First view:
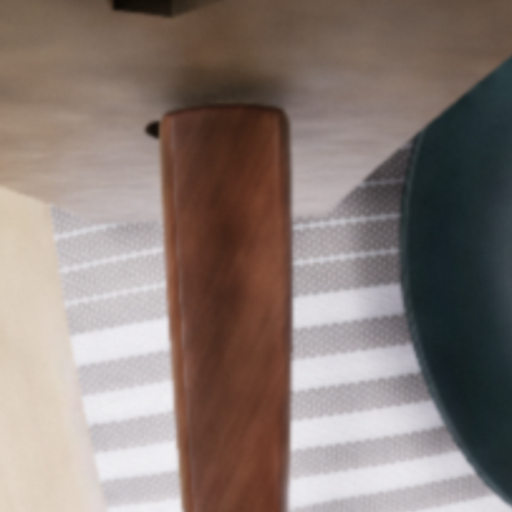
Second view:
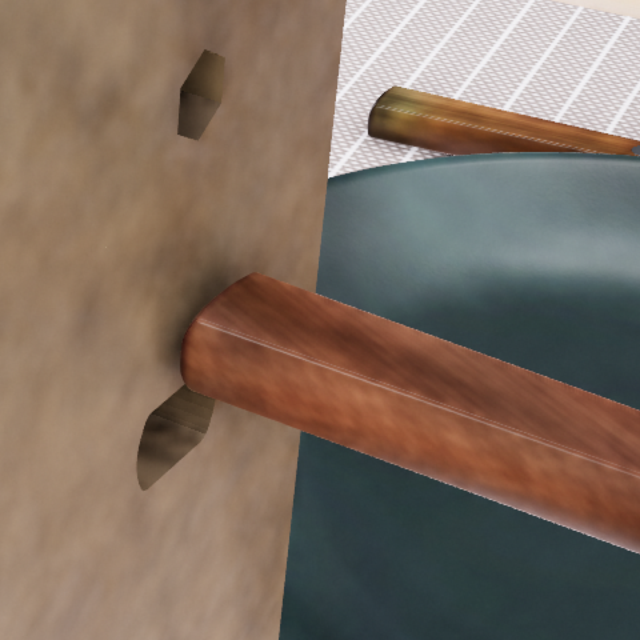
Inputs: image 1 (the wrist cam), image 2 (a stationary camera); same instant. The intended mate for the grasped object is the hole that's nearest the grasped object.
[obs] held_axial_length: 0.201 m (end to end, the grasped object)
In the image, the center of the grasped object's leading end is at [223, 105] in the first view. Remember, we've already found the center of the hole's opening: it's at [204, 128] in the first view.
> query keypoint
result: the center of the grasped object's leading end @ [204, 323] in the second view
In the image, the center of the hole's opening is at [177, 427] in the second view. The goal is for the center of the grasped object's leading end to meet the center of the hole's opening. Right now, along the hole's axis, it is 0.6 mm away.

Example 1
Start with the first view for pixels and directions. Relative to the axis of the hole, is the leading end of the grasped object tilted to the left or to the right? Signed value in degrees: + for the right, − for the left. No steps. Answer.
0
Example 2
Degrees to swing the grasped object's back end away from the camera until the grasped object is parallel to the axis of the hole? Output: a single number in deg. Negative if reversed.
0
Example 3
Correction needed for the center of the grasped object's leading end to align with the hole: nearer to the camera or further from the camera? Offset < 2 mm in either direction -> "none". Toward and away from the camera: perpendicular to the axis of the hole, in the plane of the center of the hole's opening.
further
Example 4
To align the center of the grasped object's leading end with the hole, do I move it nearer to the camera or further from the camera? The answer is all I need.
further
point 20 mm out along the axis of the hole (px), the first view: [207, 258]
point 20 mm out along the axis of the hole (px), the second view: [333, 486]
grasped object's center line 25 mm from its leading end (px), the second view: [406, 395]
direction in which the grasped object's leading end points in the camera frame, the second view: [-0.82, -0.33, 0.46]
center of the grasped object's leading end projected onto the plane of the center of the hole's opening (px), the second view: [199, 322]
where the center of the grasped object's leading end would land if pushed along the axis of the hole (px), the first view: [223, 101]
